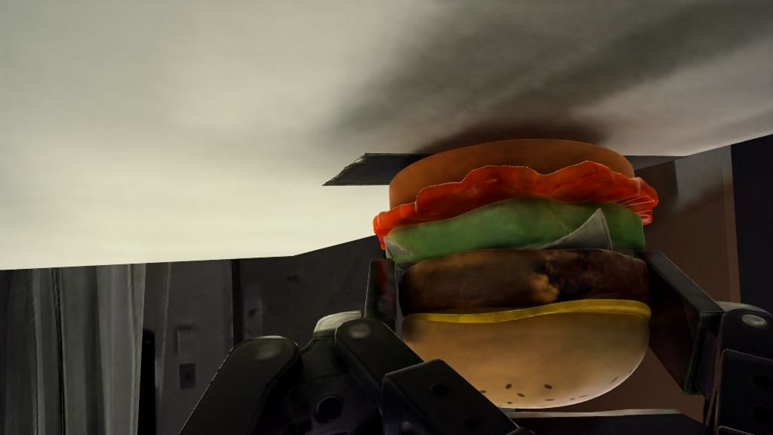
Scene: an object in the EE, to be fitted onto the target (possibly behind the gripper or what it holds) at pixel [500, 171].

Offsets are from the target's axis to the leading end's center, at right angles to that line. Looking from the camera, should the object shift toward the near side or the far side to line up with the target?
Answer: Far side
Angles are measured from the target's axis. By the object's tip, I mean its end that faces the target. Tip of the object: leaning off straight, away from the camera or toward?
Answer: Away
